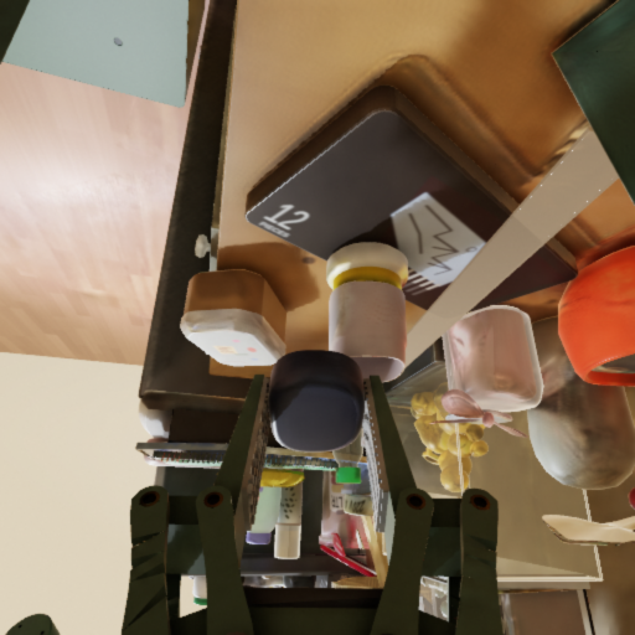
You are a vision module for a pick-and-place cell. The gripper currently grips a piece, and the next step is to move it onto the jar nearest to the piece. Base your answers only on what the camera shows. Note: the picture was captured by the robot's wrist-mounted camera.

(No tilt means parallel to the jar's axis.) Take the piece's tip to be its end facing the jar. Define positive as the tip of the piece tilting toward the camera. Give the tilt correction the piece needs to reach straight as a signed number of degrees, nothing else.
24
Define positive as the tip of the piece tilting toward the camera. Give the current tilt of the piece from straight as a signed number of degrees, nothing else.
-24
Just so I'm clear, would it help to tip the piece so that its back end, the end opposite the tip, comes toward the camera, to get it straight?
No
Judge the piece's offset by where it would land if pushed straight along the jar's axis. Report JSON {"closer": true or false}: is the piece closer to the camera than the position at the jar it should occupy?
{"closer": true}
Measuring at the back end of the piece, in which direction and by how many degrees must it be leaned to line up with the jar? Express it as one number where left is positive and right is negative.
+3°
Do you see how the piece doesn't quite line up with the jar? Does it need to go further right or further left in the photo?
It needs to go further right.
